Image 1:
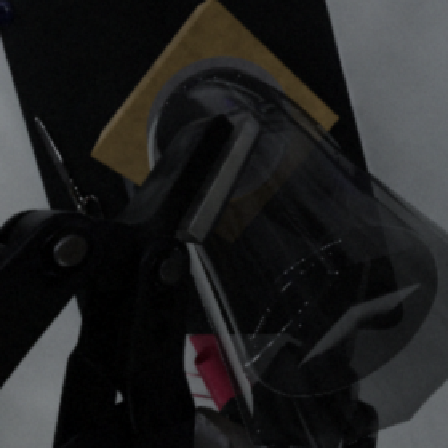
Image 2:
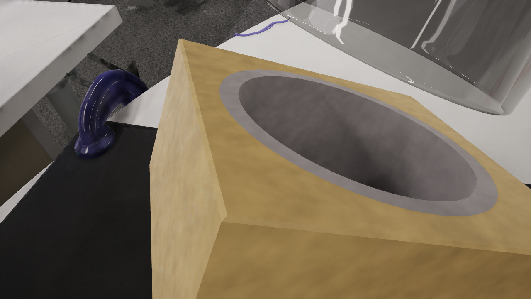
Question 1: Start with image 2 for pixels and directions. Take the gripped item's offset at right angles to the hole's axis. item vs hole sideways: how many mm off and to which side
2.9 mm, left
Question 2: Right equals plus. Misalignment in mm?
-2.9 mm
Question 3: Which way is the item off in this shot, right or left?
It's off to the left.
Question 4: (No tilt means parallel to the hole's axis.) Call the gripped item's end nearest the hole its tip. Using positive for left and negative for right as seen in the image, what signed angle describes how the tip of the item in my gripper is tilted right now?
5°
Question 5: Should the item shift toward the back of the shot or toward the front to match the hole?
Toward the back
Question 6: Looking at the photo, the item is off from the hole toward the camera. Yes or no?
Yes
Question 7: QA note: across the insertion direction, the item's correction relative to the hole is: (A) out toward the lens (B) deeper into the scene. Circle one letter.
B
